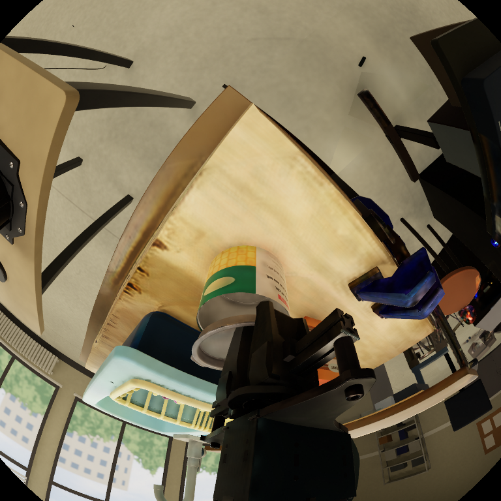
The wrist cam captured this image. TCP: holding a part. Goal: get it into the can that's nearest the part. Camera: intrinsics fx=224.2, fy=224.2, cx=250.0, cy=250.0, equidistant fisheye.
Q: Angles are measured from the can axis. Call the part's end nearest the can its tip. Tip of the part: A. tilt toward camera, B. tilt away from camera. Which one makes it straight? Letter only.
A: B
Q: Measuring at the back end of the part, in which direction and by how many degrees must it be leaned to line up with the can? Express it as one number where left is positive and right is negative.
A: +11°
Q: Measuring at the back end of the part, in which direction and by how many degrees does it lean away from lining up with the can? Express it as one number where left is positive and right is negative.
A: -11°
